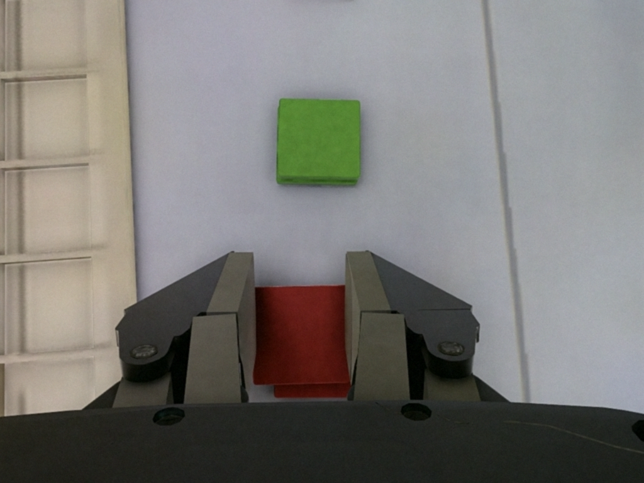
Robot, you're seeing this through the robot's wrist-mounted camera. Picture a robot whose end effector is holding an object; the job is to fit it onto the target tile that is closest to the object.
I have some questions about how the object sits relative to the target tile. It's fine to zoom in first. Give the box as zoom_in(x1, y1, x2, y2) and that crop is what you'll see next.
zoom_in(220, 250, 440, 470)
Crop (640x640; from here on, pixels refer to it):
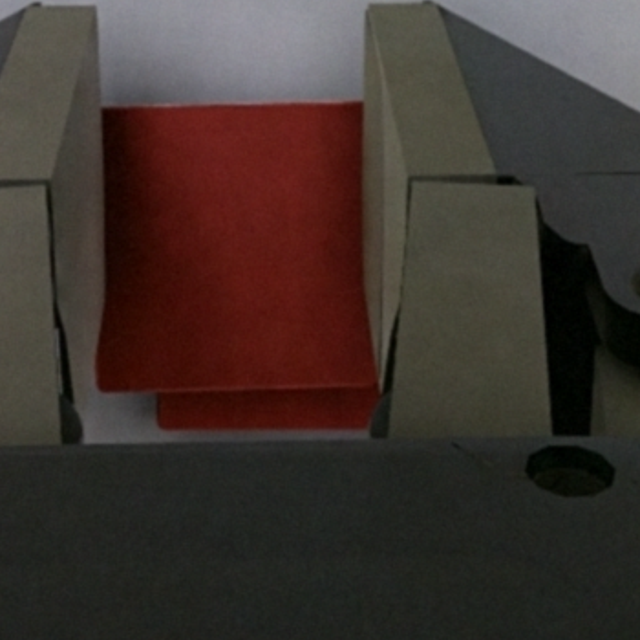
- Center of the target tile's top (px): (283, 301)
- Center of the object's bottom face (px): (235, 243)
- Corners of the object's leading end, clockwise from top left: (94, 106), (370, 100), (377, 380), (98, 387)
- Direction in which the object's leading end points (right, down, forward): [-0.03, 0.05, 1.00]
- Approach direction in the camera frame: [-0.04, 0.17, 0.98]
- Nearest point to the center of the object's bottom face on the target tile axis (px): (289, 305)
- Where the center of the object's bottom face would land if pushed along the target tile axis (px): (235, 245)
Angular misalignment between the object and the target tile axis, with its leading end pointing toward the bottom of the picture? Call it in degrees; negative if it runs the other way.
-7
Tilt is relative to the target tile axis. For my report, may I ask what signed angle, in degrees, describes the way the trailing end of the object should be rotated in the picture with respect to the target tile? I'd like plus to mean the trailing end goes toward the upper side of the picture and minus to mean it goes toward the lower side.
+7°
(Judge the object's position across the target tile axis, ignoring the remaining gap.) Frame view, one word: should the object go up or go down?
down
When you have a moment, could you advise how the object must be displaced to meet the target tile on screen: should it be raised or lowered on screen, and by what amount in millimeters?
Lowered, 6 mm
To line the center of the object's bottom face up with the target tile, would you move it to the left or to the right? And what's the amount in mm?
5 mm right
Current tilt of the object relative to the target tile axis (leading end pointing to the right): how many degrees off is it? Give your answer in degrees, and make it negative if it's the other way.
0
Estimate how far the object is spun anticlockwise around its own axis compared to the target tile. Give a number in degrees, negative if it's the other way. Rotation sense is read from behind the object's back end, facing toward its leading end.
2
